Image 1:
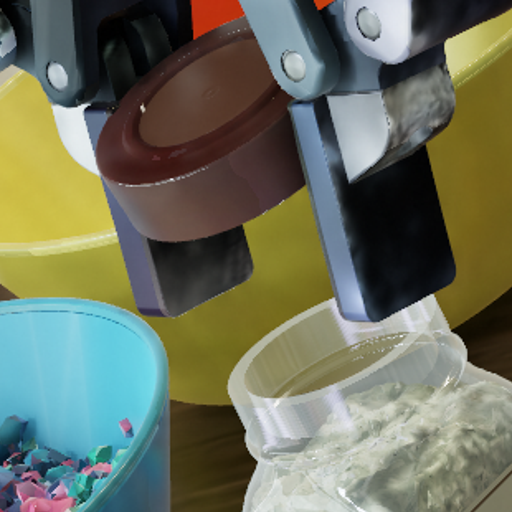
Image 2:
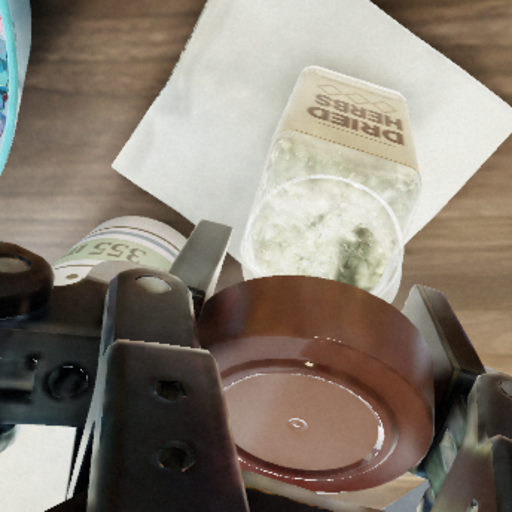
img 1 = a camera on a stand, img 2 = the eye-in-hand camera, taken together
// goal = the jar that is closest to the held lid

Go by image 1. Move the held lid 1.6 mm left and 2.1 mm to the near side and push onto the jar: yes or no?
No. Swing the held lid's rear end 7° right and 7° to the far side, pivoting on its leading end. Then make that move, and push it straight on.
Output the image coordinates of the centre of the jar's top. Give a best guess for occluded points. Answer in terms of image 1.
(331, 344)
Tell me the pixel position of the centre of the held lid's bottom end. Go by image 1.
(249, 150)
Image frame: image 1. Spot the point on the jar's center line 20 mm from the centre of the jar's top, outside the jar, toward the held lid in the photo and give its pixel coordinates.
(282, 242)
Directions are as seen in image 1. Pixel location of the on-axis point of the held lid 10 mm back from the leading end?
(218, 104)
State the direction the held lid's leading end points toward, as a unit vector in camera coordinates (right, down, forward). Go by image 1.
[0.47, 0.73, 0.49]
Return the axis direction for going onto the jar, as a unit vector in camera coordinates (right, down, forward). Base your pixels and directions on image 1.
[0.39, 0.84, 0.38]
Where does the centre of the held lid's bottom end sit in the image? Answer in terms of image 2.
(306, 364)
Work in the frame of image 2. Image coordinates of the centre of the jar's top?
(320, 270)
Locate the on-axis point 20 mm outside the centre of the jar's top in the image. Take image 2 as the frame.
(313, 322)
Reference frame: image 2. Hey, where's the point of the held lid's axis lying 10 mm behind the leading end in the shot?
(299, 412)
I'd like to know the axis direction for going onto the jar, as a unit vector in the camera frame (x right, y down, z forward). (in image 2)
[0.11, -0.46, 0.88]
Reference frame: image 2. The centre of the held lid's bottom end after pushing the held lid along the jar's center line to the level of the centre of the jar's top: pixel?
(321, 260)
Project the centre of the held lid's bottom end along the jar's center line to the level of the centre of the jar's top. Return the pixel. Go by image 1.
(338, 336)
